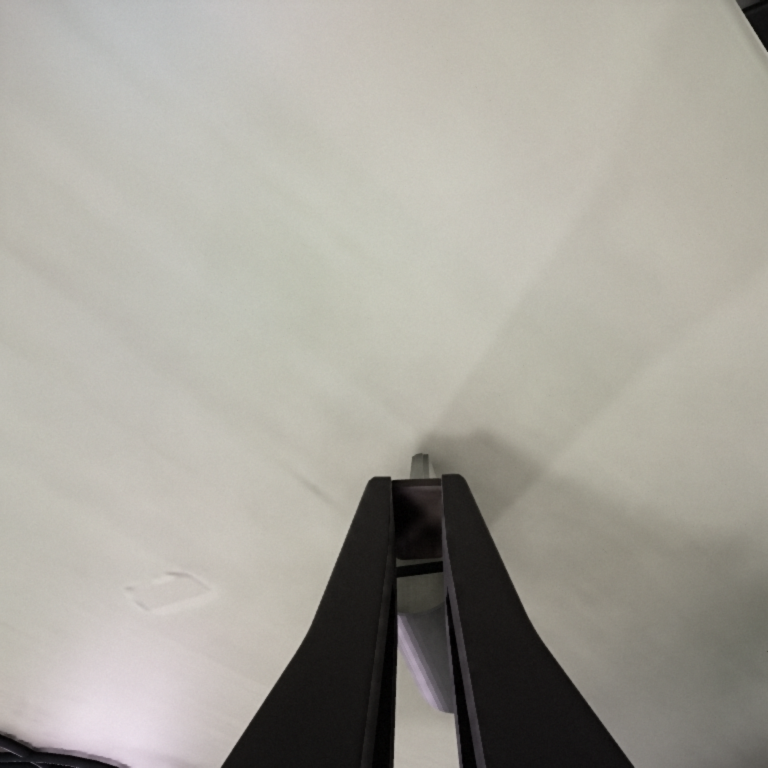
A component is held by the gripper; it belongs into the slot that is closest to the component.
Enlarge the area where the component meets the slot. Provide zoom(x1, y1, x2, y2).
zoom(310, 410, 490, 590)
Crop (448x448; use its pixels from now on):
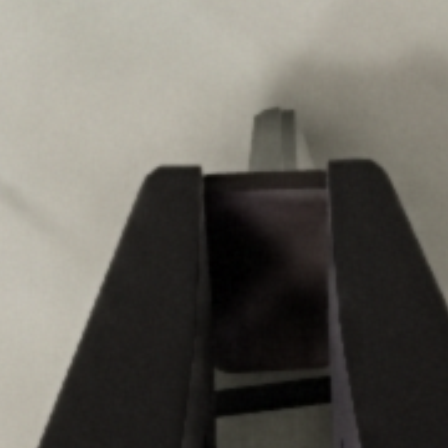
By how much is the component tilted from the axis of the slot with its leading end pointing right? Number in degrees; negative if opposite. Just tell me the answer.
-9
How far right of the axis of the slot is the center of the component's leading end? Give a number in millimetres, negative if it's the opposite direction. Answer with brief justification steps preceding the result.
Leading end at (274, 363), slot at (263, 397)
Gap along the axis ≈ 3.7 mm
Pushed straight in, it lands at (287, 395)
Its miss has a component of 23.1 px right
Scale that way ≈ 14.43 px/mm
Offset = 23.1 / 14.43 = 1.6 mm
Answer: +1.6
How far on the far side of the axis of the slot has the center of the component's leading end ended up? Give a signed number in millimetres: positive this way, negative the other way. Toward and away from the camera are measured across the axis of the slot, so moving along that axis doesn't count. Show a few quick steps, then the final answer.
Leading end at (274, 363), slot at (263, 397)
Gap along the axis ≈ 3.7 mm
Pushed straight in, it lands at (287, 395)
Its miss has a component of 7.8 px towards the camera
Scale that way ≈ 11.54 px/mm
Offset = 7.8 / 11.54 = 0.7 mm
Answer: -0.7
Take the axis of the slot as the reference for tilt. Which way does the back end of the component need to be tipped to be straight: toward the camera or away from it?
The back end needs to be tipped away from the camera.
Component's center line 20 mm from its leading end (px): (260, 182)
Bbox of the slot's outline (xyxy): [194, 375, 332, 420]
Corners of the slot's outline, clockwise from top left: (196, 392), (332, 375), (332, 402), (194, 420)
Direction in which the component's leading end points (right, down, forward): [0.08, 0.71, 0.70]
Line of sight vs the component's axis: 32°
